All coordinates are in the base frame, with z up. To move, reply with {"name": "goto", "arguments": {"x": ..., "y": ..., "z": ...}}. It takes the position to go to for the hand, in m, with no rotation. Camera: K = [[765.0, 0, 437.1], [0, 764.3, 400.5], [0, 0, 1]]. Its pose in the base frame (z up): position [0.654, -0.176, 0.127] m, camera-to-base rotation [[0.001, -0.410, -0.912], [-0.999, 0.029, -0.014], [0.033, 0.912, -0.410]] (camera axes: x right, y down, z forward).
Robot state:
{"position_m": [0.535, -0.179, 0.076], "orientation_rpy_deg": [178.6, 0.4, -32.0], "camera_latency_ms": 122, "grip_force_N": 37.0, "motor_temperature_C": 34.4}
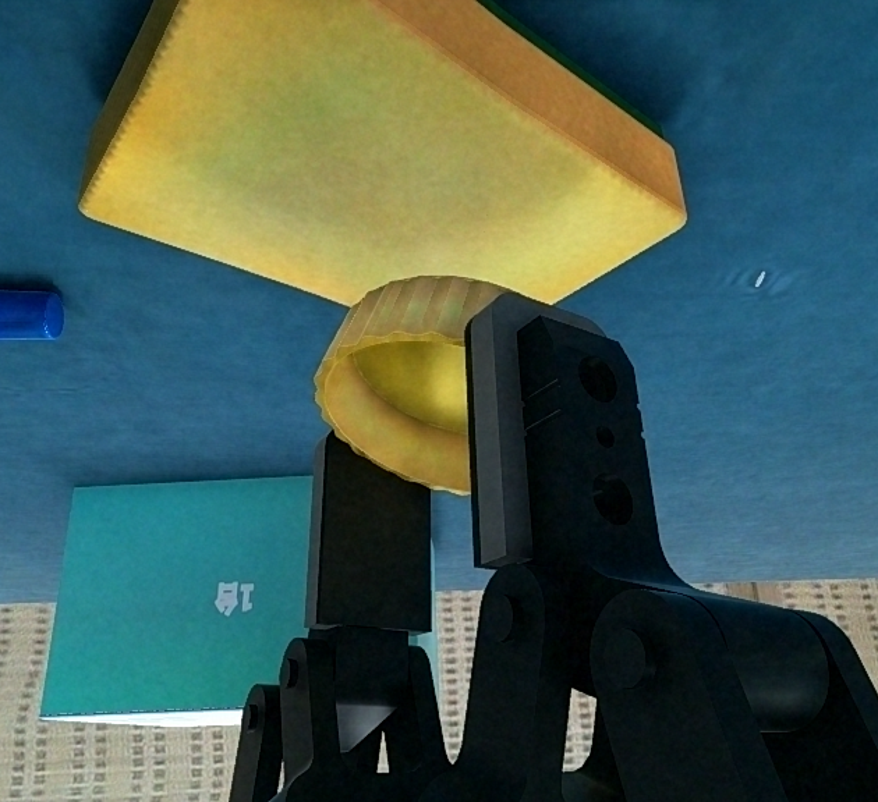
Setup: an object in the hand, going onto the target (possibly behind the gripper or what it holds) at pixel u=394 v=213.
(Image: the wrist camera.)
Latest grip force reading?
37.0 N
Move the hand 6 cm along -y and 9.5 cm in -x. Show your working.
Now at [0.535, -0.179, 0.076]
Move by [-0.095, -0.060, 0.000]
x: 0.535 - 0.095 = 0.440
y: -0.179 - 0.060 = -0.239
z: 0.076 + 0.000 = 0.076
So: {"name": "goto", "arguments": {"x": 0.440, "y": -0.239, "z": 0.076}}
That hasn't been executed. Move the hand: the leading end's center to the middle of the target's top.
{"name": "goto", "arguments": {"x": 0.539, "y": -0.167, "z": 0.046}}
